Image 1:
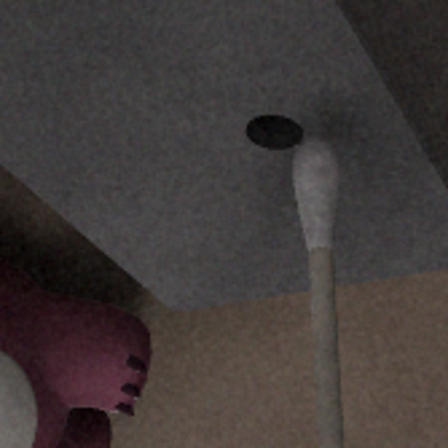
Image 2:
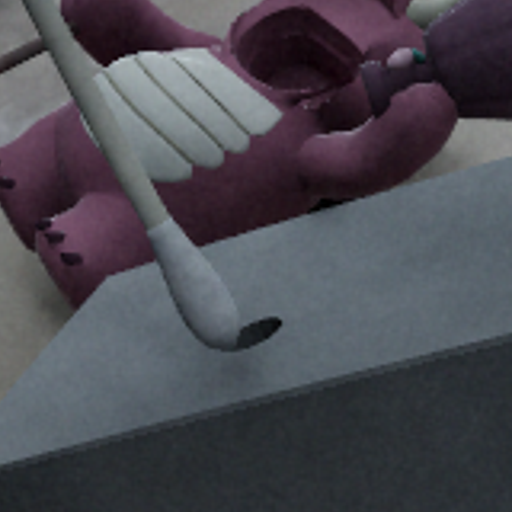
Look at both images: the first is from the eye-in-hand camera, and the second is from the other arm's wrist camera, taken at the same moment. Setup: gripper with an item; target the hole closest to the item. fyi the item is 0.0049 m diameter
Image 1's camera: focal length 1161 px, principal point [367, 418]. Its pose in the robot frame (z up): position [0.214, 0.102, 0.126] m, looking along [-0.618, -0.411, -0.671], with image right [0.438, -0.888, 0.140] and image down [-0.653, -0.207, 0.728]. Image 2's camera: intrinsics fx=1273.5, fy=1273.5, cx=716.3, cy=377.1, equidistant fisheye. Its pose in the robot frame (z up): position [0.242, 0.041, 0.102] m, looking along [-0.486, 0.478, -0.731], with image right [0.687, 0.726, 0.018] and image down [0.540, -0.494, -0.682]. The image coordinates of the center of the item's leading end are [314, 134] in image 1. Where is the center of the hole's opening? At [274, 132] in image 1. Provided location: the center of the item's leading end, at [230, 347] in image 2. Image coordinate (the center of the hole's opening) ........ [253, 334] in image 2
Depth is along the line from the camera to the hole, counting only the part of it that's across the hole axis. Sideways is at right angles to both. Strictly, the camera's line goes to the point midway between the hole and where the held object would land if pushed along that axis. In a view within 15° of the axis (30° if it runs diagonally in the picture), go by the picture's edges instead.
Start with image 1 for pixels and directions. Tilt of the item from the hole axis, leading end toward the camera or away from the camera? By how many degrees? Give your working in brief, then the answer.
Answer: If it were straight, the item would be seen about 54° from end-on
It's seen about 55° from end-on
Its rear end leans 55 - 54 = 1° away from the camera, so its leading end points toward the camera
=> Toward, 1°
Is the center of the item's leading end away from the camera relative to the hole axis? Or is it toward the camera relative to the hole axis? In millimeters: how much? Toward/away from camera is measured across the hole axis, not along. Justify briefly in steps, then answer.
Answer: Image 1: leading end at [314, 134], hole at [274, 132]
Image 2: leading end at [230, 347], hole at [253, 334]
Let g be the gap along the axis, d the offset away from image 1's camera, and s the offset to the right in image 1
s ≈ 4.3 mm
In image 1 it looks -0.2 mm out along the axis: 0.81 g + 0.58 d - 0.01 s = -0.2
In image 2 it looks -2.5 mm across the axis (right is positive): -0.56 d - 0.83 s = -2.5
Solving: g = 1.2 mm, d = -1.9 mm
=> Toward, 1.9 mm
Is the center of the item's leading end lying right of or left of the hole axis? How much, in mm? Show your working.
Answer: Leading end at [314, 134], hole at [274, 132]
Gap along the axis ≈ 1.2 mm
Pushed straight in, it lands at [315, 125]
Its miss has a component of 40.5 px right
Scale that way ≈ 9.47 px/mm
Offset = 40.5 / 9.47 = 4.3 mm
=> Right, 4.3 mm
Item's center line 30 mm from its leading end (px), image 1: [329, 399]
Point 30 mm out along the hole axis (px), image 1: [252, 390]
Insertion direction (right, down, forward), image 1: [0.04, -0.93, 0.38]
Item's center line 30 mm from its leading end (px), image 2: [71, 65]
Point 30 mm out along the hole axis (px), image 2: [129, 45]
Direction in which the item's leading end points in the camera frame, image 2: [0.31, 0.78, 0.55]
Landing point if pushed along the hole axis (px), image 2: [235, 358]
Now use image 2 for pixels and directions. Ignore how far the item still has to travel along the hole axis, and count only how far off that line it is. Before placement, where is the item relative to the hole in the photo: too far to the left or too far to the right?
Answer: It's too far to the left.
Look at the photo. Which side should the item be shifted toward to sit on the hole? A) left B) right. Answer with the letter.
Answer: B
